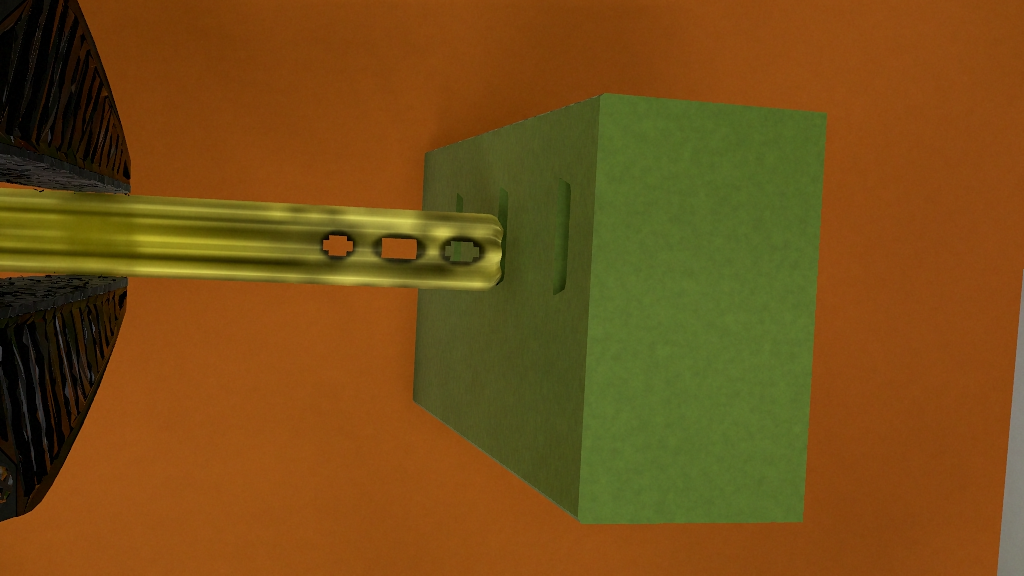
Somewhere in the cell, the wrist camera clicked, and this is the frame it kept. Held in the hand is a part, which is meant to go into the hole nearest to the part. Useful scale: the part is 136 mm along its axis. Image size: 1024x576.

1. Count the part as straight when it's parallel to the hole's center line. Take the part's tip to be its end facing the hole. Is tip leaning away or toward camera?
toward
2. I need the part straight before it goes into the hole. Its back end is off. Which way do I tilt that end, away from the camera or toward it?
Toward the camera.
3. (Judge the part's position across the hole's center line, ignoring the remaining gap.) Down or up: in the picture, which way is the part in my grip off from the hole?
down
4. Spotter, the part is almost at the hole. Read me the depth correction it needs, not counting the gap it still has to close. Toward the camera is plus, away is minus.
-10 mm
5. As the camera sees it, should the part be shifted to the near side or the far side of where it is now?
the far side
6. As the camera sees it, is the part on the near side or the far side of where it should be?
the near side
